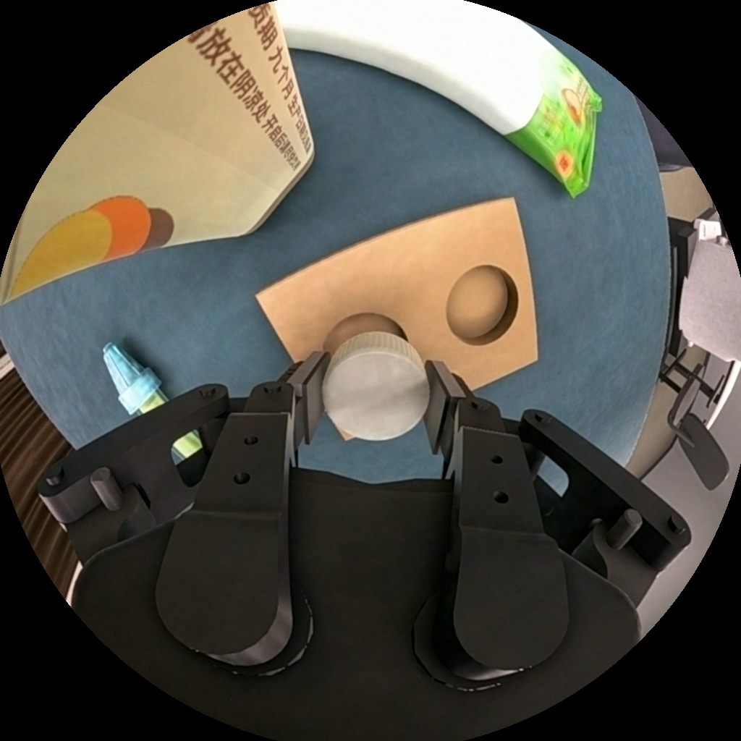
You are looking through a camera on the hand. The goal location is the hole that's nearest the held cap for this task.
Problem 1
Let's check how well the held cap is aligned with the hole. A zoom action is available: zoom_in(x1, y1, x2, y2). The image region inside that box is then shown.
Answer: zoom_in(280, 250, 480, 450)
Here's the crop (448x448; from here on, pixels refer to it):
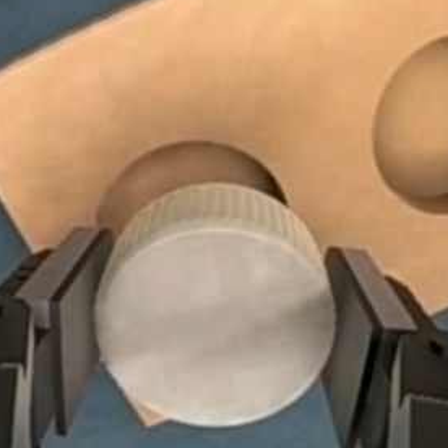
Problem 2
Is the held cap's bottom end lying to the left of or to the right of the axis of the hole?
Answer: right
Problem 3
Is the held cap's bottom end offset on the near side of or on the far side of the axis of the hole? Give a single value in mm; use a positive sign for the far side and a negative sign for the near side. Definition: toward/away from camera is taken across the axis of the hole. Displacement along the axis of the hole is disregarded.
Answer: 1.5
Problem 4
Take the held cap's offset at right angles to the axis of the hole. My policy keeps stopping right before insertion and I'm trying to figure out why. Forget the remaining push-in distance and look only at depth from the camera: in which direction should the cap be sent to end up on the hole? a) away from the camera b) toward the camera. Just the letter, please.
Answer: b
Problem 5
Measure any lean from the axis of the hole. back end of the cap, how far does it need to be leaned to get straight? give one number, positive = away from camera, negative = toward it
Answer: +7°
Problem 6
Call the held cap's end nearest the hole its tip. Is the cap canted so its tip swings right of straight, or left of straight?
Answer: Right
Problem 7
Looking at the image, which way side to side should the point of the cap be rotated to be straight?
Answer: Left
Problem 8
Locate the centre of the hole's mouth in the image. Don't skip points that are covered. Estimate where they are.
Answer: (193, 235)
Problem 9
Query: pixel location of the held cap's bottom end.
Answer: (215, 286)
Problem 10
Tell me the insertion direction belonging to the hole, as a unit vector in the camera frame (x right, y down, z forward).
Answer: [-0.11, -0.50, 0.86]
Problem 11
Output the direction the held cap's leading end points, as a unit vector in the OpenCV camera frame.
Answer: [0.04, -0.41, 0.91]
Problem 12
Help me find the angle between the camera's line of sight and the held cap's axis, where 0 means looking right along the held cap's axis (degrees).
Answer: 26
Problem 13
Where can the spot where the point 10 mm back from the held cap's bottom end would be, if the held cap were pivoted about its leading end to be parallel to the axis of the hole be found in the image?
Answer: (223, 315)
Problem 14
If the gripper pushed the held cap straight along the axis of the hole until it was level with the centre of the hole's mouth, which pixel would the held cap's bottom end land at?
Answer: (204, 239)
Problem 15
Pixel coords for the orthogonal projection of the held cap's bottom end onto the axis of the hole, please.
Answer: (203, 282)
